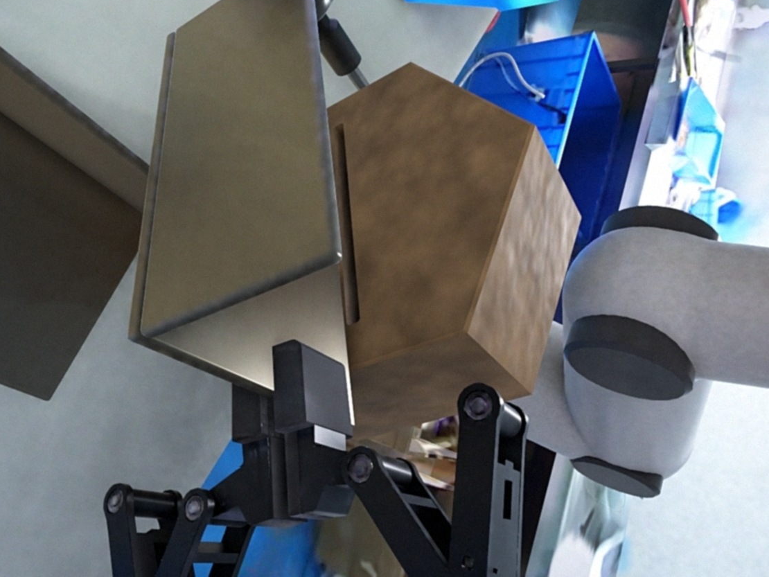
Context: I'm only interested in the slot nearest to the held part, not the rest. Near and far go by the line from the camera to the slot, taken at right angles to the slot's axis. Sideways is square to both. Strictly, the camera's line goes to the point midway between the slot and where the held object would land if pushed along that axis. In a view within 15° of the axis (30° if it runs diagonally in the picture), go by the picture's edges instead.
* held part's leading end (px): (337, 291)
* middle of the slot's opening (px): (344, 211)
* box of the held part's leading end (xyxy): [323, 185, 356, 428]
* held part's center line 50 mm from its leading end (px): (221, 204)
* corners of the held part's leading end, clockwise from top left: (323, 189), (331, 185), (356, 425), (345, 428)
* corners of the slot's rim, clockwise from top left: (332, 127), (343, 122), (360, 321), (346, 326)
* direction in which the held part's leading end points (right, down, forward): [0.52, 0.45, 0.73]
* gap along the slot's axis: 2.0 mm
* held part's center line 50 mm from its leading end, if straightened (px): (217, 198)
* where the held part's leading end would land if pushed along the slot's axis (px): (341, 294)
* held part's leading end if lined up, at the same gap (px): (341, 207)
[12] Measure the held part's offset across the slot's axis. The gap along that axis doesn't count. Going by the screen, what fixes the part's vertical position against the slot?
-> Bring it higher
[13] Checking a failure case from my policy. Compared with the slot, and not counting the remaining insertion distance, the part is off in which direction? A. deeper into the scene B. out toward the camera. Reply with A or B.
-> B
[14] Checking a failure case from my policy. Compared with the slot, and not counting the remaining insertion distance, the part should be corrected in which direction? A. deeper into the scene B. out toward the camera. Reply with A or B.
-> A
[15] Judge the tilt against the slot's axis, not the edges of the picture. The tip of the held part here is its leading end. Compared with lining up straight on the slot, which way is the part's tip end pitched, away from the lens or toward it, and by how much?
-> Away from the lens, 3°
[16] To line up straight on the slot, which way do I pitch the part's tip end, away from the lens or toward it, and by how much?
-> Toward the lens, 3°
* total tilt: 3 deg
